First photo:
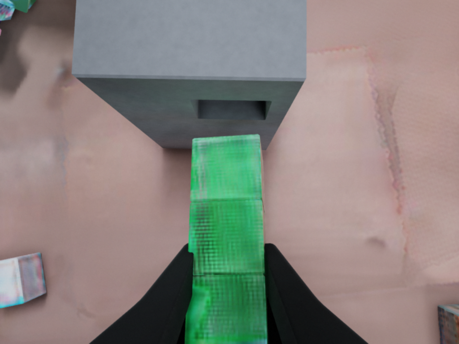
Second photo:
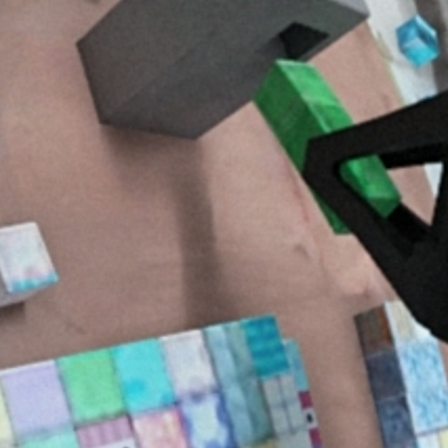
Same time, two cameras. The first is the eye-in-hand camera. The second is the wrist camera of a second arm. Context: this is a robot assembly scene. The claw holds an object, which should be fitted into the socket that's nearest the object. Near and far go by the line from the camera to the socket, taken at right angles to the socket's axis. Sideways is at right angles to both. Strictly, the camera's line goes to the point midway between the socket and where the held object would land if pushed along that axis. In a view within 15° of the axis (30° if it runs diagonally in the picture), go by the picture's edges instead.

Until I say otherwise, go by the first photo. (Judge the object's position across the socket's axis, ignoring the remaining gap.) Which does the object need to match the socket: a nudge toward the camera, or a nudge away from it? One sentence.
It needs a nudge toward the camera.
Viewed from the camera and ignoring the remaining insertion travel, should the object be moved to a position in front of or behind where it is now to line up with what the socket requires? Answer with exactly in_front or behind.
in_front
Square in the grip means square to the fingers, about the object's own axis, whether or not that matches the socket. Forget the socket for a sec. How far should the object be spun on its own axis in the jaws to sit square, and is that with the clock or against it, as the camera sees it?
7.4 degrees with the clock
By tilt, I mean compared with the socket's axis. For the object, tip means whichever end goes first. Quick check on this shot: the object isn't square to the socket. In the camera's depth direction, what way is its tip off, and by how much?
Away from the camera, 16.0°
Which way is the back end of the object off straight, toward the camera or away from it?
Toward the camera, by 16.0°.
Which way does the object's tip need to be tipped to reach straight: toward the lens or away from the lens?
Toward the lens, by 16.0°.
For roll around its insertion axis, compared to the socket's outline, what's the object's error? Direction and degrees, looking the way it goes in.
Counterclockwise 7.2°
